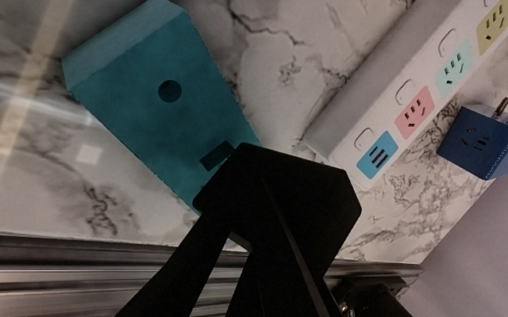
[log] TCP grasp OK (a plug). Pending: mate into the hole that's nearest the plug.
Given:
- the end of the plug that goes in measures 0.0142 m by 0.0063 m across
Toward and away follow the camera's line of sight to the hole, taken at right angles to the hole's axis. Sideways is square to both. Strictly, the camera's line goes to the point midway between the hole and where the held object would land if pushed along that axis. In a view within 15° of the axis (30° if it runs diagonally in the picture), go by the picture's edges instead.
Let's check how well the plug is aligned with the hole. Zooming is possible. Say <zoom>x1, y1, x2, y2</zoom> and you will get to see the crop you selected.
<zoom>120, 100, 250, 230</zoom>
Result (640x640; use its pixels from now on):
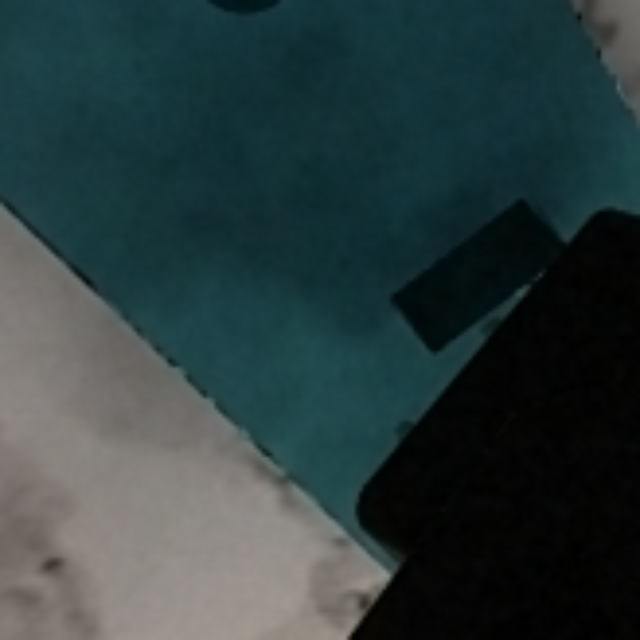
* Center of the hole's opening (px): (481, 274)
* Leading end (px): (450, 386)
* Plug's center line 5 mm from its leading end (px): (481, 400)
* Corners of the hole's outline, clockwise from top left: (387, 299), (530, 191), (570, 251), (433, 355)
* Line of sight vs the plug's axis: 38.7 deg
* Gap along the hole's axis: 8.3 mm
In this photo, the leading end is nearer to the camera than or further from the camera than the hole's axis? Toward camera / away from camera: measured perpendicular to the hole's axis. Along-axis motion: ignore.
Further
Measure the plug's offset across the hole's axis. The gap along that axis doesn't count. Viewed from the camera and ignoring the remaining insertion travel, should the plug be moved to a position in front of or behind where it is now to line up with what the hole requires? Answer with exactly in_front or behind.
in_front
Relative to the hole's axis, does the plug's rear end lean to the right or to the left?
Right
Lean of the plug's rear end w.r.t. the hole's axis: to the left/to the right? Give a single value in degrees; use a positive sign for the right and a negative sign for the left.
+18.4
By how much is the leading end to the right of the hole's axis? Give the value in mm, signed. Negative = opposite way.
-8.8
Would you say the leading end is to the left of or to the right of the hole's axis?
Left
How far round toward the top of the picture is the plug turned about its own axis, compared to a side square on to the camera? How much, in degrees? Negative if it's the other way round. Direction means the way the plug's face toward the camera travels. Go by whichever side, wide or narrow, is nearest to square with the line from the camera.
+18.8
